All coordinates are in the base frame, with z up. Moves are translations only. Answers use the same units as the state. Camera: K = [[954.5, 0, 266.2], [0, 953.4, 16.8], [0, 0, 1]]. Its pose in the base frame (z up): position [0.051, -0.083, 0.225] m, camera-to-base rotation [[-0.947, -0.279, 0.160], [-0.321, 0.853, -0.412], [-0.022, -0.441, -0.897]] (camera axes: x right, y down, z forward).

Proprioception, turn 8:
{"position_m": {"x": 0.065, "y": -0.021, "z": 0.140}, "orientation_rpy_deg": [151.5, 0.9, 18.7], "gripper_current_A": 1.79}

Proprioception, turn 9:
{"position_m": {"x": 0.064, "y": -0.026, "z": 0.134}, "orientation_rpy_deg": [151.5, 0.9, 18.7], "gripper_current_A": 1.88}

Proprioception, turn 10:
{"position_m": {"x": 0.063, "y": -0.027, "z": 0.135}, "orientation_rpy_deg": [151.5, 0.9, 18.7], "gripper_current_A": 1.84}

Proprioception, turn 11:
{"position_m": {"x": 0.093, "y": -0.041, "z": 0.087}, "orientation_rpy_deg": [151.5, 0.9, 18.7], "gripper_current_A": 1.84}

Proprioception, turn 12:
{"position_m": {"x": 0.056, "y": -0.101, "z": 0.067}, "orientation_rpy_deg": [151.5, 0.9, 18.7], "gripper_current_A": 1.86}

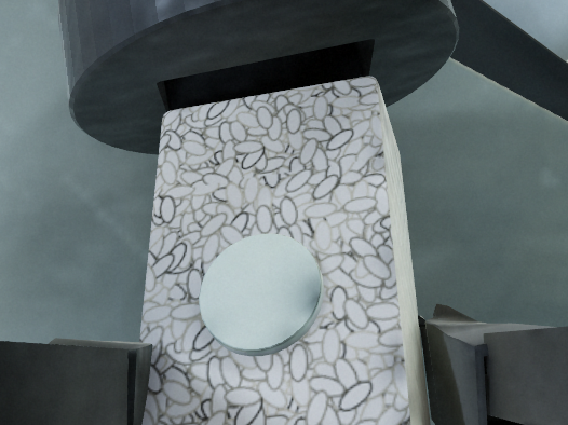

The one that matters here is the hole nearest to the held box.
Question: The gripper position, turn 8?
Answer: {"x": 0.065, "y": -0.021, "z": 0.140}
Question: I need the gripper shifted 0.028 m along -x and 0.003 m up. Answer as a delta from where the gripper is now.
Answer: {"x": -0.028, "y": 0.000, "z": 0.003}
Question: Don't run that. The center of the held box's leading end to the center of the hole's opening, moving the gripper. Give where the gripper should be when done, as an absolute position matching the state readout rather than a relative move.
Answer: {"x": 0.062, "y": -0.109, "z": 0.064}
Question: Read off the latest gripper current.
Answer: 1.86 A
